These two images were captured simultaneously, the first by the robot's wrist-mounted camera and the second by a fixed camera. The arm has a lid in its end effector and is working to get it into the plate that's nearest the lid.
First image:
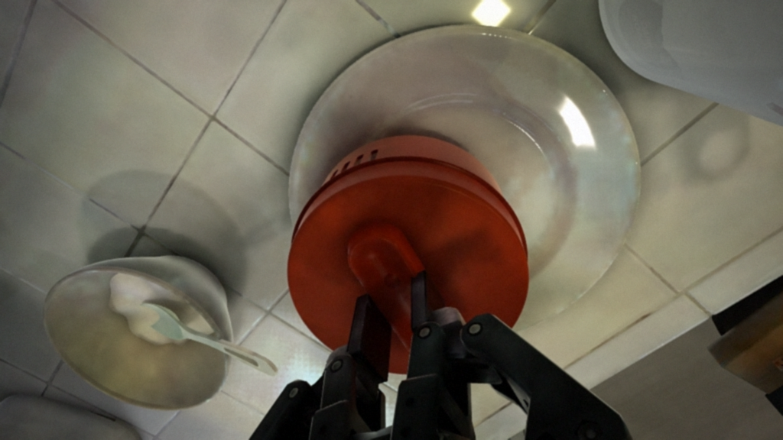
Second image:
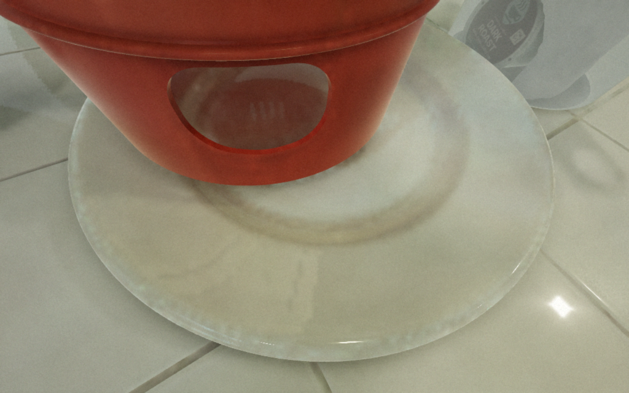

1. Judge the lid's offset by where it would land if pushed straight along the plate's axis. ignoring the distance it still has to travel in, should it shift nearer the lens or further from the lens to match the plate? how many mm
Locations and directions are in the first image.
nearer the lens, 3.8 mm
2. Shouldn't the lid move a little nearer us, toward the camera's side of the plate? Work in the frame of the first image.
Yes
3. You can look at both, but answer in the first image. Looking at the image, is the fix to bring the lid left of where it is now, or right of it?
The fix is to bring it right.
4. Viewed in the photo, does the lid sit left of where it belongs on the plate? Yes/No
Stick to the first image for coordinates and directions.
Yes
